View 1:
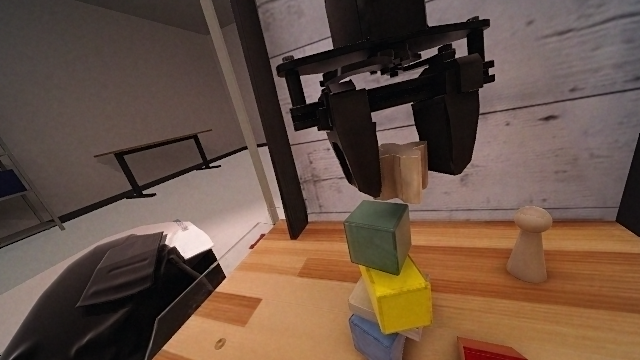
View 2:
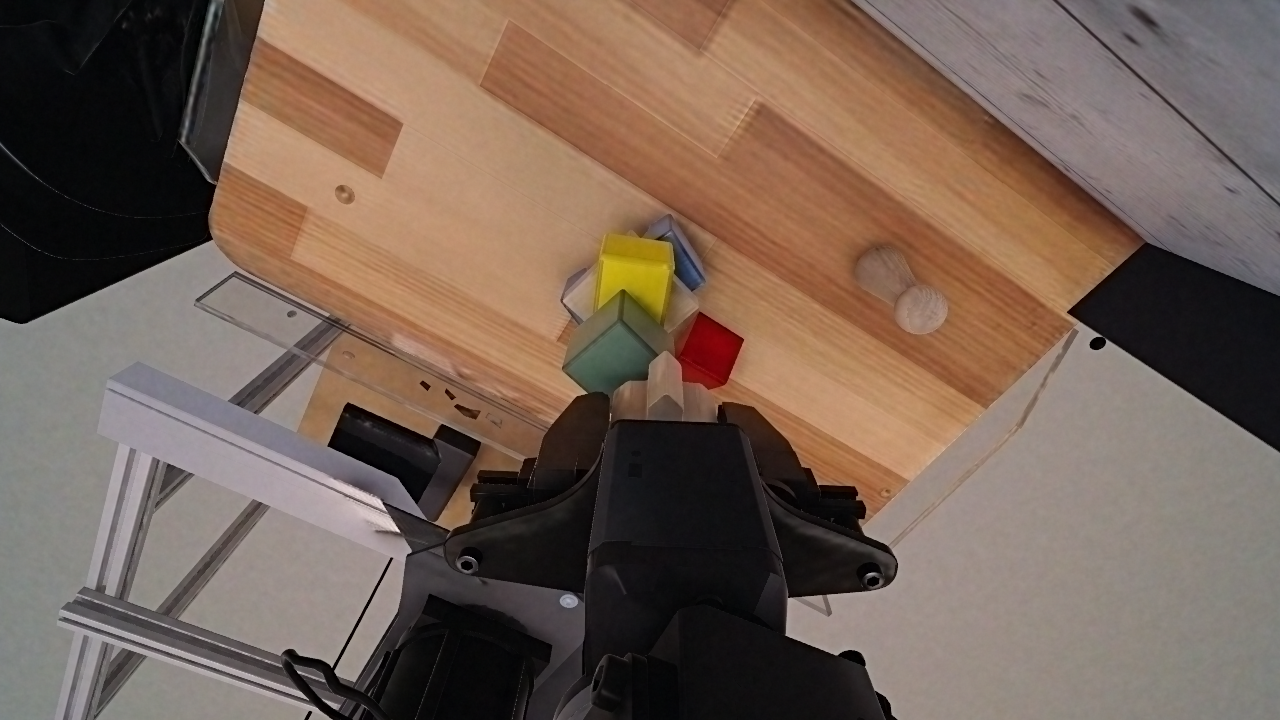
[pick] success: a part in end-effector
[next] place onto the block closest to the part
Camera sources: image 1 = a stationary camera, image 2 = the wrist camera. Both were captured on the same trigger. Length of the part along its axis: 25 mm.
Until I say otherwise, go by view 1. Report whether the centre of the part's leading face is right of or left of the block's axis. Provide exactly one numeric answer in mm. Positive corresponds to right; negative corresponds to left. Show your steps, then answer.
Leading end at [400, 191], block at [375, 212]
Gap along the axis ≈ 9.5 mm
Pushed straight on, it lands at [402, 206]
Its miss has a component of 27.0 px right
Scale that way ≈ 1.81 px/mm
Offset = 27.0 / 1.81 = 14.9 mm
=> 14.9
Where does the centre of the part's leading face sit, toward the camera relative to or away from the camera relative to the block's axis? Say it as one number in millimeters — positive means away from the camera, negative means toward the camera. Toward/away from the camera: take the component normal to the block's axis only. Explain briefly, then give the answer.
View 1: leading end at [400, 191], block at [375, 212]
View 2: leading end at [663, 394], block at [618, 373]
Let g be the gap along the axis, d the offset away from view 1's camera, and s the offset to the right in view 1
s ≈ 14.9 mm
In view 1 it looks 10.0 mm out along the axis: 0.87 g + 0.5 d - 0.03 s = 10.0
In view 2 it looks 5.4 mm out along the axis: 0.5 g - 0.82 d + 0.3 s = 5.4
Solving: g = 9.4 mm, d = 4.6 mm
=> 4.6
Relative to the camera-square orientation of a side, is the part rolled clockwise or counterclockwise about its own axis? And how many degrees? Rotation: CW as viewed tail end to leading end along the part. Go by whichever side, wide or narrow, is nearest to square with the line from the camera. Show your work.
Across its leading end, its midline runs from [379, 190] to [424, 193]
Square to the camera, that would run from [378, 192] to [425, 190]
So it's rolled about 16° clockwise
=> Clockwise, 16°
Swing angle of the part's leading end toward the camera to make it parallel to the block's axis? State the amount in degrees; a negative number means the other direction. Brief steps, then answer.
If it were straight, the part would be seen about 65° from end-on
It's seen about 63° from end-on
Its tail end leans 65 - 63 = 2° toward the camera, so its leading end points away from the camera
=> 2
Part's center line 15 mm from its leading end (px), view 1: [398, 166]
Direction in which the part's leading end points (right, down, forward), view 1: [0.22, 0.91, 0.36]
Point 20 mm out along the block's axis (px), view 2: [615, 404]
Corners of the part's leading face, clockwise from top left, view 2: [611, 392], [666, 349], [715, 396], [661, 435]
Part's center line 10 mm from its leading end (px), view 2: [663, 411]
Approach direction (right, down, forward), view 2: [0.02, -0.47, 0.88]
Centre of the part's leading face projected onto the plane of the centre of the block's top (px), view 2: [663, 379]
